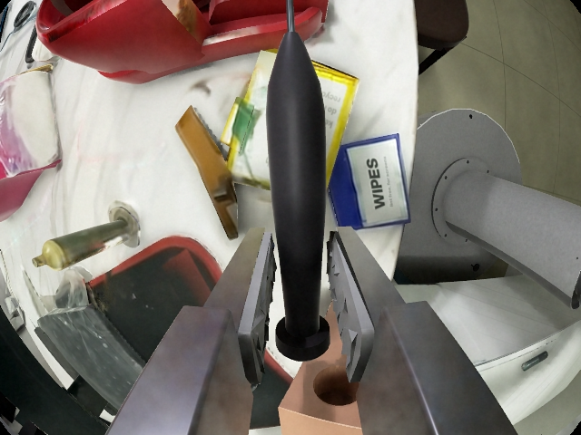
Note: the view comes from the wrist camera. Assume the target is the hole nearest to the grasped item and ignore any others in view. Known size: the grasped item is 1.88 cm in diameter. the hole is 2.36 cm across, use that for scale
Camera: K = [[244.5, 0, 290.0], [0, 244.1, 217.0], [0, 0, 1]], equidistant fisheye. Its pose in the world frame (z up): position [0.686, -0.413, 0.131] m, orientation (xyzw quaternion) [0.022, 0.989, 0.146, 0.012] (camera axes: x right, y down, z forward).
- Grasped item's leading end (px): (302,344)
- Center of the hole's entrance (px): (339,384)
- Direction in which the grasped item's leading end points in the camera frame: [0.05, 0.95, 0.31]
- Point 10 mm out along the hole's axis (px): (341,372)
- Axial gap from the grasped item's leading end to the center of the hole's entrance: 33.9 mm
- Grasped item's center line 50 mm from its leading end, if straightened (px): (302,204)
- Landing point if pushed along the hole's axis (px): (302,393)
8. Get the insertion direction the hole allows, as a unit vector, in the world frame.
[0.02, 1.00, 0.00]
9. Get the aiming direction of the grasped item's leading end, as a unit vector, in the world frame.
[0.00, 1.00, -0.02]
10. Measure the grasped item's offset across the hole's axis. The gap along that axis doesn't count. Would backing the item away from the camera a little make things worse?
No
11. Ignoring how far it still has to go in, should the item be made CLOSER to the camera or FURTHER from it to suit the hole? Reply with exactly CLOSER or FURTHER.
FURTHER
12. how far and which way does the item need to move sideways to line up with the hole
15.8 mm right
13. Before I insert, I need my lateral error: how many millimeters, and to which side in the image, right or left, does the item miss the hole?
15.8 mm, left
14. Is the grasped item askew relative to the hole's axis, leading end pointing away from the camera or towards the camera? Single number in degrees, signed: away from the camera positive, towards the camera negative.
+1
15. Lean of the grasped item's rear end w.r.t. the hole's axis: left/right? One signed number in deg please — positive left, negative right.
+1
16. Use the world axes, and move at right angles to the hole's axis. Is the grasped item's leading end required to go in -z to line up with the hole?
Yes
